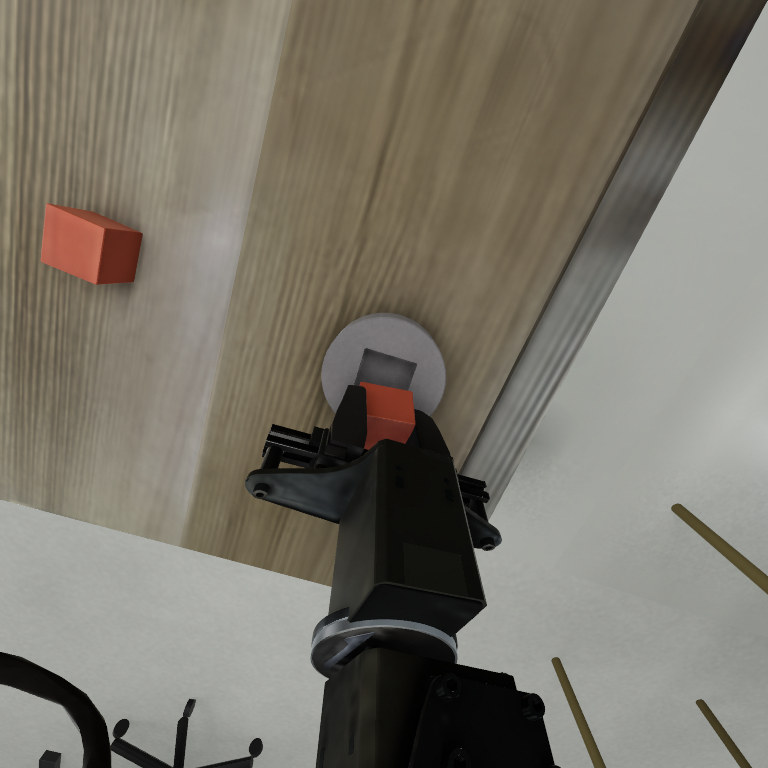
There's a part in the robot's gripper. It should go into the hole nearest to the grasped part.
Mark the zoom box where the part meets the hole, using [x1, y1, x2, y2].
[270, 300, 470, 500]
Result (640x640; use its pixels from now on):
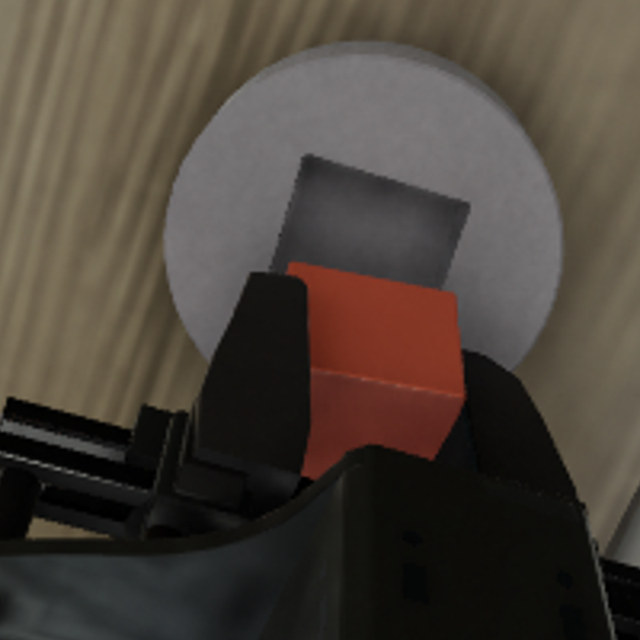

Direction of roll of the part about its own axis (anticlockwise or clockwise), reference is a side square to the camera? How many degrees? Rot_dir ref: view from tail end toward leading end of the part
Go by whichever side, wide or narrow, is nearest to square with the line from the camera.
11 deg clockwise

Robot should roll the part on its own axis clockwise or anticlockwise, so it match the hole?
clockwise

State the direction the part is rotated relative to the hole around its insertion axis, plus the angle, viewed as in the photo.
counterclockwise, 4°

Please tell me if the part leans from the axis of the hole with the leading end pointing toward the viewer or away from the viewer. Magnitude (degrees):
15 deg toward

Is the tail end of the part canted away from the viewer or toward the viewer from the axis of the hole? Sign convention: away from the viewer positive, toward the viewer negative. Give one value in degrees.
15

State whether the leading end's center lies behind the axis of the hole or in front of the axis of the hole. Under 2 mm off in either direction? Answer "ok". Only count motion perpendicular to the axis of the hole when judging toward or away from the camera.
Behind

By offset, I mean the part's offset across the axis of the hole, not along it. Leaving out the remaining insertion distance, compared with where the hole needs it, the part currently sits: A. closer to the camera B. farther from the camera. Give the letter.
B
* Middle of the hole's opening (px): (363, 256)
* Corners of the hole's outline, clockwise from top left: (303, 152), (472, 203), (419, 354), (258, 307)
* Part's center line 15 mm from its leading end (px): (353, 395)
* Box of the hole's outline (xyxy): [258, 152, 472, 354]
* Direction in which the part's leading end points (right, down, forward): [0.02, -0.56, 0.83]
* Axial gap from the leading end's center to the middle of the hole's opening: 9.9 mm
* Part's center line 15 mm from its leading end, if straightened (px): (353, 375)
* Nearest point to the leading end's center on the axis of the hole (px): (361, 274)
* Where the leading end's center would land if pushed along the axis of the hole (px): (357, 320)
